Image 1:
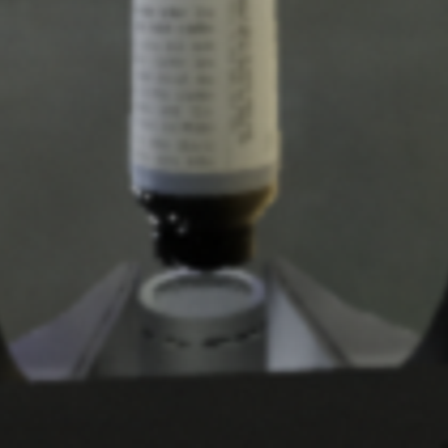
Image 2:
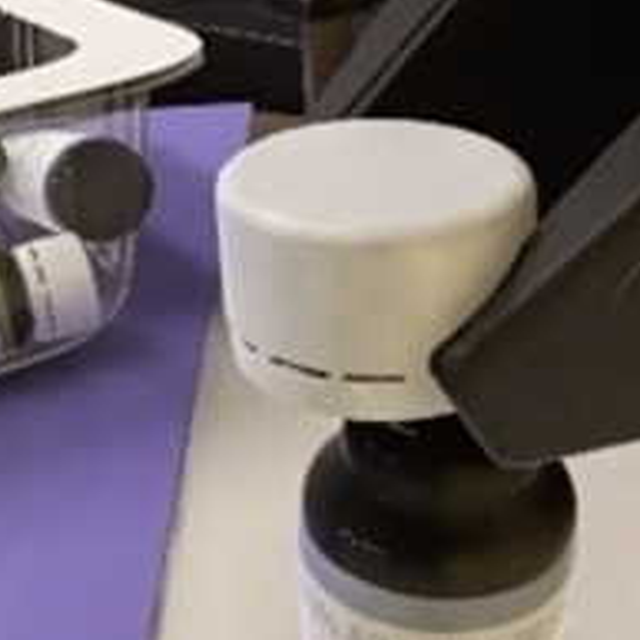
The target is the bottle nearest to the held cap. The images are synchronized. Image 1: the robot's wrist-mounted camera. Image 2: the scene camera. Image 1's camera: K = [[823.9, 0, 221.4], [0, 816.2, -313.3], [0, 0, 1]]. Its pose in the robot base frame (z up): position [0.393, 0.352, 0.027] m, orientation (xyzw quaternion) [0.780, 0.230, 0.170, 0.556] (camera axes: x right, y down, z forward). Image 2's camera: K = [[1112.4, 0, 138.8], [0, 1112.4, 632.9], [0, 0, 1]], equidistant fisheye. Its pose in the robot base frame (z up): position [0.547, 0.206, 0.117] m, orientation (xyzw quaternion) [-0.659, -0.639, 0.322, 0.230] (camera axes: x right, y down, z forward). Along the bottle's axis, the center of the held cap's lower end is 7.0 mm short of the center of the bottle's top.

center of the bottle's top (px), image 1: (205, 253)
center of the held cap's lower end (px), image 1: (202, 290)
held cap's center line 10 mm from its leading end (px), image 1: (203, 364)
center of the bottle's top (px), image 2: (444, 396)
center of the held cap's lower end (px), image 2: (379, 341)
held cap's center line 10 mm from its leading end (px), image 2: (375, 214)
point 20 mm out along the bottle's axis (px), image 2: (448, 154)
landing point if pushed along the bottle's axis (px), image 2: (379, 422)
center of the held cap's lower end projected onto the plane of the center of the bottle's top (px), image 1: (202, 240)
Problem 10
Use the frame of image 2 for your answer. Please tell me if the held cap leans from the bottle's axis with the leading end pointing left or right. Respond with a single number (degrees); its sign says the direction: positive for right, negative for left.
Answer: 0.3
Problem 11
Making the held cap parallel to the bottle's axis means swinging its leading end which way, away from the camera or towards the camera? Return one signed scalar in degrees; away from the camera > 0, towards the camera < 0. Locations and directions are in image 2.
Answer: -0.7
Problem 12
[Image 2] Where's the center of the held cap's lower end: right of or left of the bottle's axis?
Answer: left
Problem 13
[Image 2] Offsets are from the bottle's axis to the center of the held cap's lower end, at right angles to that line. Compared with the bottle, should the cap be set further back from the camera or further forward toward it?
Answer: Further back
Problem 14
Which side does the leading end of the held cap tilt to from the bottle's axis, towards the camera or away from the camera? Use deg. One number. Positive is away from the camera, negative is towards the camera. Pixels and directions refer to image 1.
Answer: -0.7
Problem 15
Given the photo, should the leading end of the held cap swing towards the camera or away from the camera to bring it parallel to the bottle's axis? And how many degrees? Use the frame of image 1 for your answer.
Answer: 0.7 deg away
